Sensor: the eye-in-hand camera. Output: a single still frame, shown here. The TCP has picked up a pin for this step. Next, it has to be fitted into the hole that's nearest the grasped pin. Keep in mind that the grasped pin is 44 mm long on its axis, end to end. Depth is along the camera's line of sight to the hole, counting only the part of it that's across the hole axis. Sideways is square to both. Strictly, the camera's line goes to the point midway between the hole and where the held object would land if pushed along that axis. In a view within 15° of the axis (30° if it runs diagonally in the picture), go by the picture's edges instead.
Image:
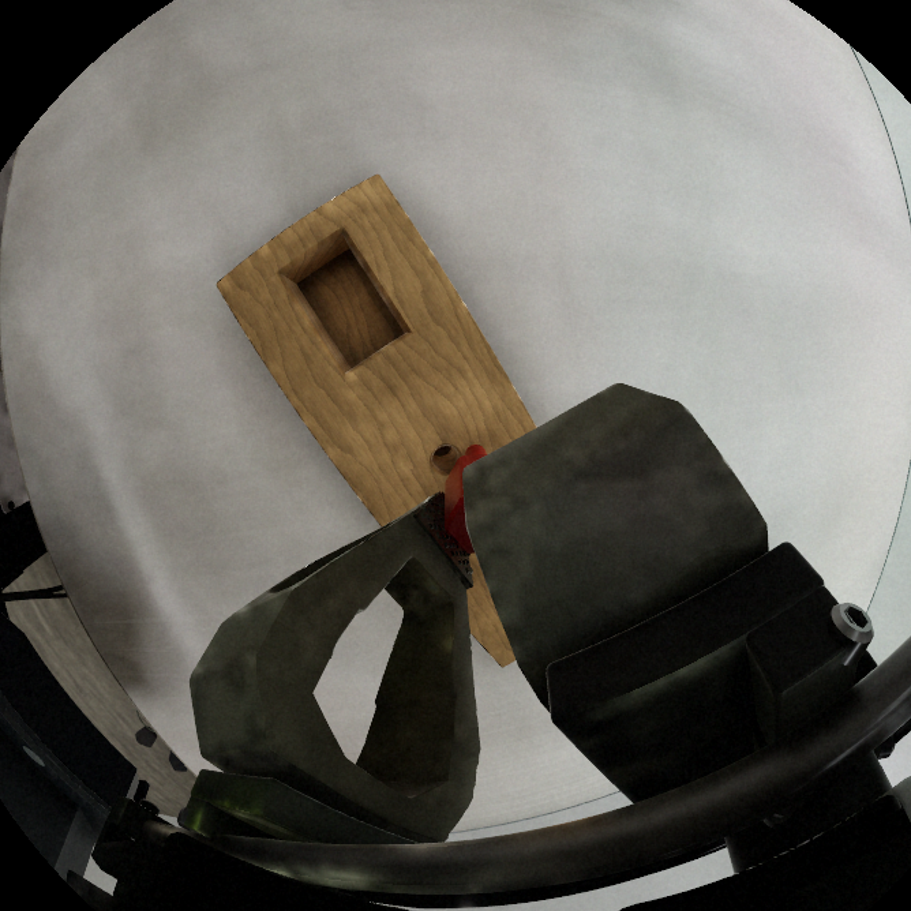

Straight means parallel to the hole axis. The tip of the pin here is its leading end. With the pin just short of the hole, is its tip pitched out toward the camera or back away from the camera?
Out toward the camera
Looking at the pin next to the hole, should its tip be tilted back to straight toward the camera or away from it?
Its tip should be tilted back away from the camera.
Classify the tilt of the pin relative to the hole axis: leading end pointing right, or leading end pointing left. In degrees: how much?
right, 11°
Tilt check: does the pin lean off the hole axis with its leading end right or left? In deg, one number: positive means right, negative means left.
11
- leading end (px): (474, 448)
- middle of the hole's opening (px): (446, 459)
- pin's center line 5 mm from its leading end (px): (475, 454)
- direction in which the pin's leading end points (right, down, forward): [-0.07, -0.49, 0.87]
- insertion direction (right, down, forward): [-0.19, -0.31, 0.93]
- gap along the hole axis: 2 mm
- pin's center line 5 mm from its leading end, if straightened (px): (477, 451)
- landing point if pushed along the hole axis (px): (473, 447)
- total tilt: 13°
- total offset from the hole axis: 10 mm
